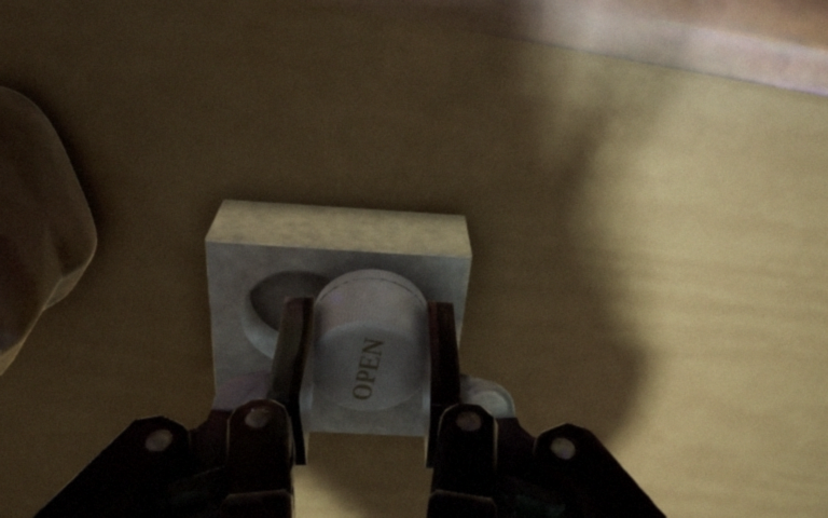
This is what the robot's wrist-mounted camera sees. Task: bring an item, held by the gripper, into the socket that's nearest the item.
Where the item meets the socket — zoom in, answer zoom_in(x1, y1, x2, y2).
zoom_in(160, 108, 570, 518)
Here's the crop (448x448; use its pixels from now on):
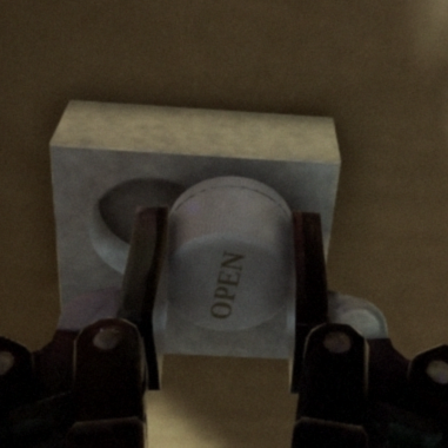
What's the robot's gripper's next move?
Tilt the item's back end 3.7° to the near side, pivoting on its leading end. Move the item 19.3 mm left and 5.9 mm to the far side. Then guide it straight in.
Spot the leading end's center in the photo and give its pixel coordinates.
(230, 227)
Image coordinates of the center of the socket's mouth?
(152, 231)
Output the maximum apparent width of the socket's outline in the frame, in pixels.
127 px
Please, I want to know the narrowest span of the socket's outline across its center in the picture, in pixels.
103 px
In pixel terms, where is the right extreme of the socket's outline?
(215, 238)
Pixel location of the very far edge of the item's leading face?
(223, 274)
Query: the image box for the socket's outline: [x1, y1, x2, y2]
[89, 177, 215, 281]
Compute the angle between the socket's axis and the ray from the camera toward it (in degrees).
35.7°
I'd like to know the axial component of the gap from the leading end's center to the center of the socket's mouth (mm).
2.9 mm
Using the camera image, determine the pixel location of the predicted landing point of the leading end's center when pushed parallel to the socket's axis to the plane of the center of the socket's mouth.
(231, 220)
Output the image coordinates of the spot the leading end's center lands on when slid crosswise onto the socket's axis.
(151, 237)
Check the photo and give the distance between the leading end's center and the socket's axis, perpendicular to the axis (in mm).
20.2 mm
